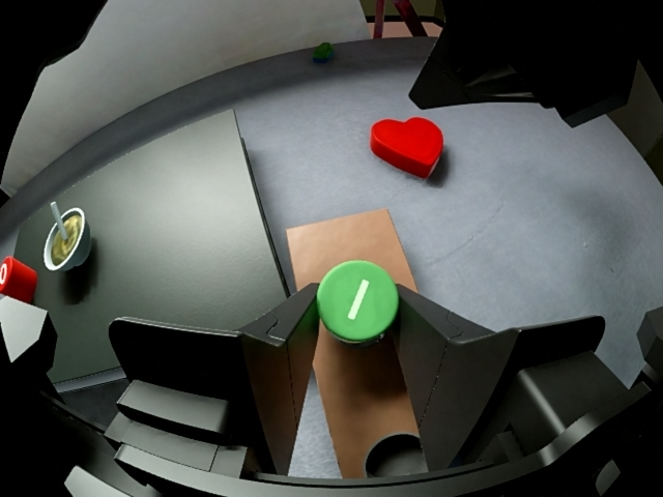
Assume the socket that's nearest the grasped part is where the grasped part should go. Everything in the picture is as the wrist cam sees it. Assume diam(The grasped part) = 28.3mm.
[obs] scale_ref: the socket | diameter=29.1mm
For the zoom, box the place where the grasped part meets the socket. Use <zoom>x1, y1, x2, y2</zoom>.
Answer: <zoom>270, 230, 430, 390</zoom>
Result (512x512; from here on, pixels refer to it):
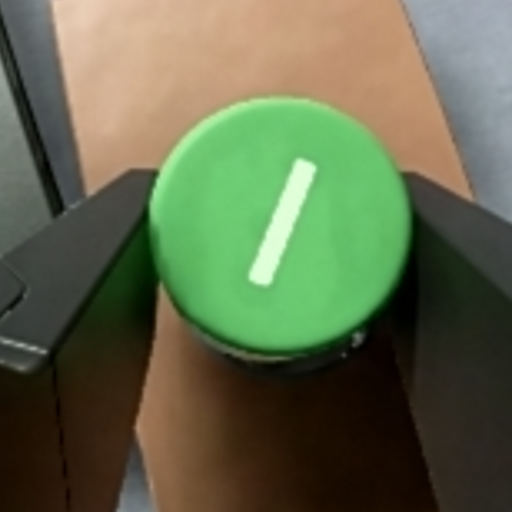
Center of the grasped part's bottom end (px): [266, 257]
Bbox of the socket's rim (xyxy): [180, 172, 388, 372]
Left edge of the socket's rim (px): [180, 271]
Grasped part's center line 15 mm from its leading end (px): [274, 241]
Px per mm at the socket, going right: 7.2
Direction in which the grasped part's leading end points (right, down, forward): [0.01, 0.35, 0.94]
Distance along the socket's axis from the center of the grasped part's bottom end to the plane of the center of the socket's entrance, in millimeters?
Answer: Unclear when looking along the axis: roughly 0 to 10 mm. A look from the side would settle it.
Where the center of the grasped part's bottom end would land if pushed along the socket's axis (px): [264, 263]
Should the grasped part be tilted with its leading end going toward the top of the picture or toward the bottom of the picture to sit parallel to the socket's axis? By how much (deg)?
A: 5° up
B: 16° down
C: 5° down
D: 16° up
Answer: C
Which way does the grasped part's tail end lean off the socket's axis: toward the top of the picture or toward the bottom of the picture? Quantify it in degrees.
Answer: Down, 5°
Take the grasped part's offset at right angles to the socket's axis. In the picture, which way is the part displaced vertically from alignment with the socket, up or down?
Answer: Up
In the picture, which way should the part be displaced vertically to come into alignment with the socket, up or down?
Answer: Down
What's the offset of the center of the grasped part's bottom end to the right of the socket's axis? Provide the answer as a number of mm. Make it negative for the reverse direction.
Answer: -2.9
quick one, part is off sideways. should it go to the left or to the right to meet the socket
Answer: to the right
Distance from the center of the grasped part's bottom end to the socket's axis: 3.1 mm
